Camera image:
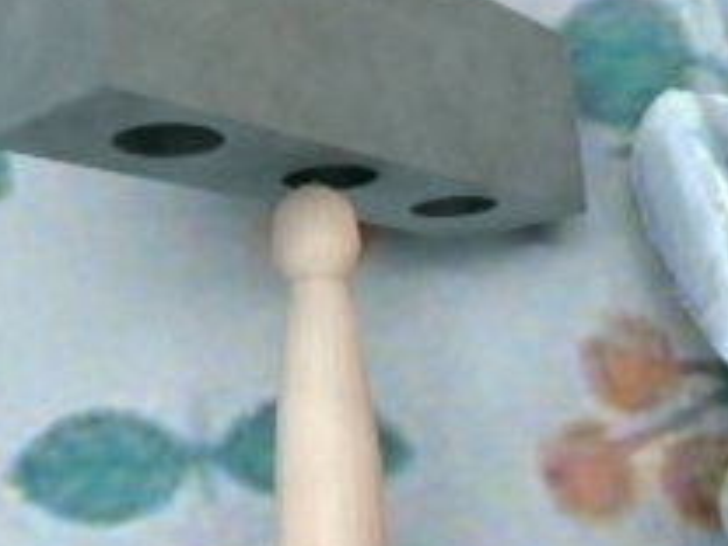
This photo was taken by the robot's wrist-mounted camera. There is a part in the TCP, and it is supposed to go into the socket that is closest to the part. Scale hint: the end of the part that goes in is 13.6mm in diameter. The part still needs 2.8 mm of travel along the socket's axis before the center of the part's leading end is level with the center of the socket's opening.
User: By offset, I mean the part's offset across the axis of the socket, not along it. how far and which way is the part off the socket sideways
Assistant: 3.0 mm left
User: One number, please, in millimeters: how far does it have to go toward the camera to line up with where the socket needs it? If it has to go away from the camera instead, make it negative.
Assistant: -6.3 mm
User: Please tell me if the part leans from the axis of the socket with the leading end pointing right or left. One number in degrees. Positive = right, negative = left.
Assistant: 0
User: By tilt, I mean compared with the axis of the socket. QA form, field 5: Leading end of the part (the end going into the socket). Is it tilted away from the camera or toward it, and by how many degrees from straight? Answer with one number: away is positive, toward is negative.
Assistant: 5°
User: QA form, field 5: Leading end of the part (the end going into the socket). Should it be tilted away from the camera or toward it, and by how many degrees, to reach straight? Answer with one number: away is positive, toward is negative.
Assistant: -5°
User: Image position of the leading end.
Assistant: [312, 186]
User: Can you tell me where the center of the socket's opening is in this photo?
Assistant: [330, 178]
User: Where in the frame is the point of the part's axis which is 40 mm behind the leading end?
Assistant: [326, 443]
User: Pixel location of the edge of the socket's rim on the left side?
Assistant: [281, 181]
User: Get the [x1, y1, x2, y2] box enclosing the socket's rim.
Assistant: [281, 165, 379, 191]
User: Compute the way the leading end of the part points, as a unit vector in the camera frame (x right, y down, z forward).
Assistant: [-0.05, -0.95, 0.30]
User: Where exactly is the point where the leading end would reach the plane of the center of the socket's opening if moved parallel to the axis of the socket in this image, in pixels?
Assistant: [311, 169]
